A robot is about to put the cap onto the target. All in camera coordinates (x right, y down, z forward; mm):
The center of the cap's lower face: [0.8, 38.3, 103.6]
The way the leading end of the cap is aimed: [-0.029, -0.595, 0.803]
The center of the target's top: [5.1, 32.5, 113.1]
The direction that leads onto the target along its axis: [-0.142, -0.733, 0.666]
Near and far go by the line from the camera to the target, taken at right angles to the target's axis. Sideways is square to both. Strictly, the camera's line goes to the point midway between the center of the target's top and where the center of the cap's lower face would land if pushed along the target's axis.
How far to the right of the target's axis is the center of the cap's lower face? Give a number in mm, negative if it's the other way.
-6
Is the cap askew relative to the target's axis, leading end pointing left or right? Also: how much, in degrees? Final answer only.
5° right
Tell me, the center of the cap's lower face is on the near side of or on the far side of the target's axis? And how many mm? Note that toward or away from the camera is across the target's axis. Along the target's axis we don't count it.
4 mm to the near side
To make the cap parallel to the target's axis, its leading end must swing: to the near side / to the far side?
Near side
